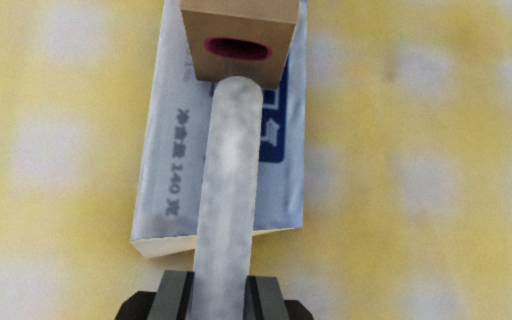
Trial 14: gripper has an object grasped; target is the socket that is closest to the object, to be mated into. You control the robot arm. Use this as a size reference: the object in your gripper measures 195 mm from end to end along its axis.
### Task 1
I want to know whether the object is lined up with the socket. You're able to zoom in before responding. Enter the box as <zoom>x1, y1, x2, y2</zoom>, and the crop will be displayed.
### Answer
<zoom>70, 0, 340, 270</zoom>
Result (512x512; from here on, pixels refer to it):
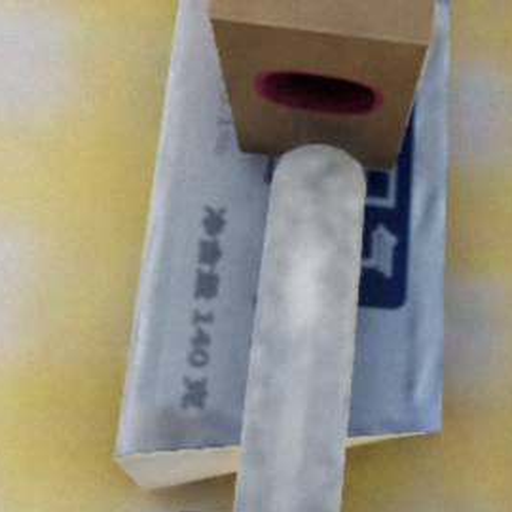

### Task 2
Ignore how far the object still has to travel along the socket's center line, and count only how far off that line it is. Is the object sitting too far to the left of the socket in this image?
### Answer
No

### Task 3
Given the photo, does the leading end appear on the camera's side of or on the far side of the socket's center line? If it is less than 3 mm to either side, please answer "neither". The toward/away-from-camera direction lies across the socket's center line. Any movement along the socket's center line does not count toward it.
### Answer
Far side

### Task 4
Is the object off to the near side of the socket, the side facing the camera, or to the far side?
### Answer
far

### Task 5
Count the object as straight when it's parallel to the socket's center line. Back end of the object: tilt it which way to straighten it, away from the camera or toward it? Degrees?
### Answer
Away from the camera, 3°

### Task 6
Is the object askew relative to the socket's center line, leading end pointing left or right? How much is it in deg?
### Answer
Right, 1°

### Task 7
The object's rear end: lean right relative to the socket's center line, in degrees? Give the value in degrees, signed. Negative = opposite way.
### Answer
-1

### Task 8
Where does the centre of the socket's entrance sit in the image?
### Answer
(318, 94)

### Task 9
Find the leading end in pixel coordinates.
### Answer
(324, 147)

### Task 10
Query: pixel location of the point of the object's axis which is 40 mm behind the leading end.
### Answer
(290, 405)

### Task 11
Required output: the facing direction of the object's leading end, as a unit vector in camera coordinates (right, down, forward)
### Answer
[0.10, -0.96, 0.28]

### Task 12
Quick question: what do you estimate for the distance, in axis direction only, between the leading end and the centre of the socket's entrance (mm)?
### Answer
2.6 mm

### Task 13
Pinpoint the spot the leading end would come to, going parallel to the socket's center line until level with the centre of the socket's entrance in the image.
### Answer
(325, 132)
